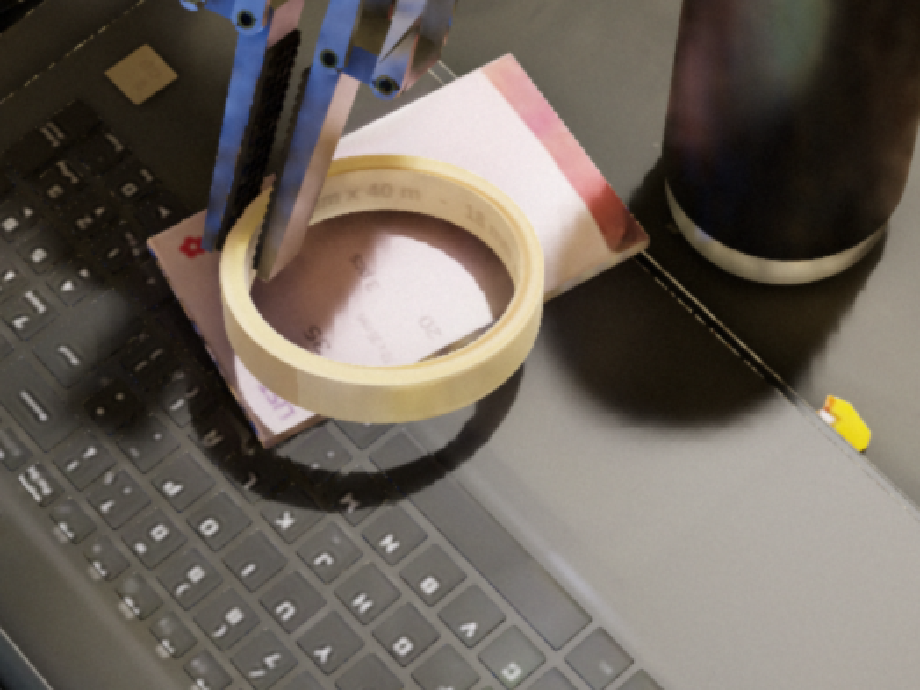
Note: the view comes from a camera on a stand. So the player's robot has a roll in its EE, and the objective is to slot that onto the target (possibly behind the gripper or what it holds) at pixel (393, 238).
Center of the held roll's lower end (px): (382, 304)
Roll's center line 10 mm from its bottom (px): (382, 283)
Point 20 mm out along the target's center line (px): (390, 206)
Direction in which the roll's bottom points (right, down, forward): [0.01, 0.63, 0.78]
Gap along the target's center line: 12.7 mm
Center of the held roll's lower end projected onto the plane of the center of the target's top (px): (384, 323)
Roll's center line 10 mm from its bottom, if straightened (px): (380, 288)

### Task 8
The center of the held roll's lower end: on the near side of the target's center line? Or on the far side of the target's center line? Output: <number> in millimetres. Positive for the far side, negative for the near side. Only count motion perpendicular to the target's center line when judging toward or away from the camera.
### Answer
-30.1

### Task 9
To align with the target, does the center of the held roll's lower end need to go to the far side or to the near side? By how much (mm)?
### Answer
Far side, 30.1 mm

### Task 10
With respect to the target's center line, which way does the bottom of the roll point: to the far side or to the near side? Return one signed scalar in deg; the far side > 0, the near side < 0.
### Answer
-10

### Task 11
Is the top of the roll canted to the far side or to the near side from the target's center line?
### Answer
Far side
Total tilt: 11 degrees
